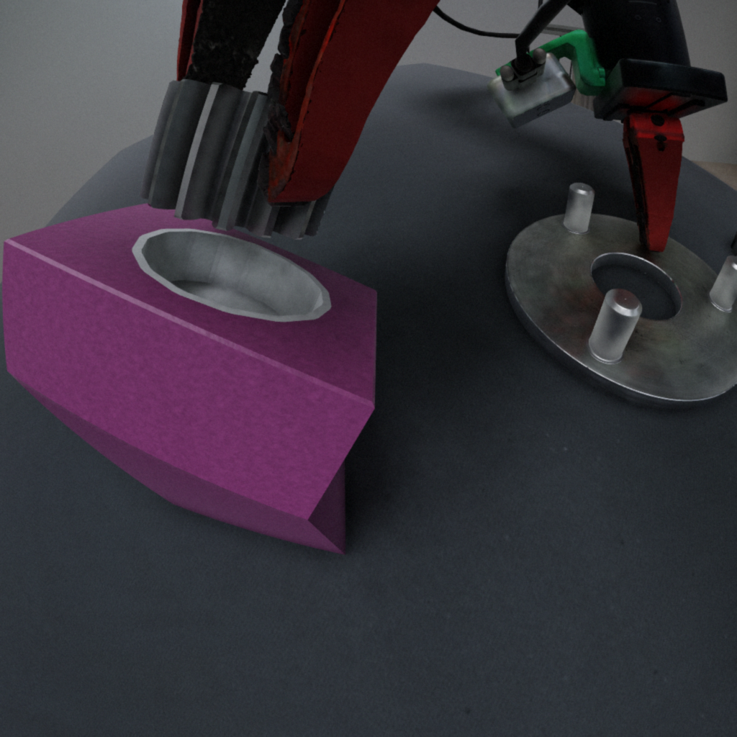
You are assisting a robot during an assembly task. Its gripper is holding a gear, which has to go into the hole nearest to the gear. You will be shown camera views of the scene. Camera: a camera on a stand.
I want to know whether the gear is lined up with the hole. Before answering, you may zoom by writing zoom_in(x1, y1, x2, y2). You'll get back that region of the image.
zoom_in(20, 60, 400, 440)
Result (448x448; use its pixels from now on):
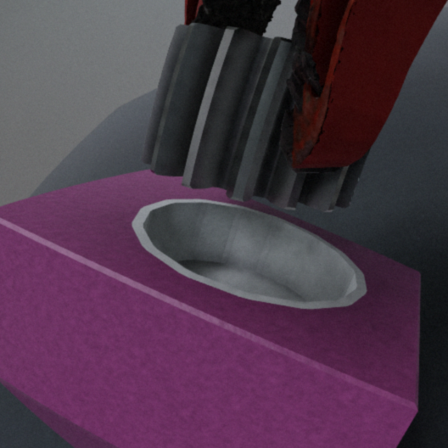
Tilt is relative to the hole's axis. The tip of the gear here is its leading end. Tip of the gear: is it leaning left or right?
Right.
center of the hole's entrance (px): (253, 243)
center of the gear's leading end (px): (247, 175)
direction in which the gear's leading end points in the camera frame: [-0.36, 0.81, 0.46]
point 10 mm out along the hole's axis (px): (269, 197)
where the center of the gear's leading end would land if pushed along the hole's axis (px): (227, 233)
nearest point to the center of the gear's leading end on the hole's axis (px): (274, 186)
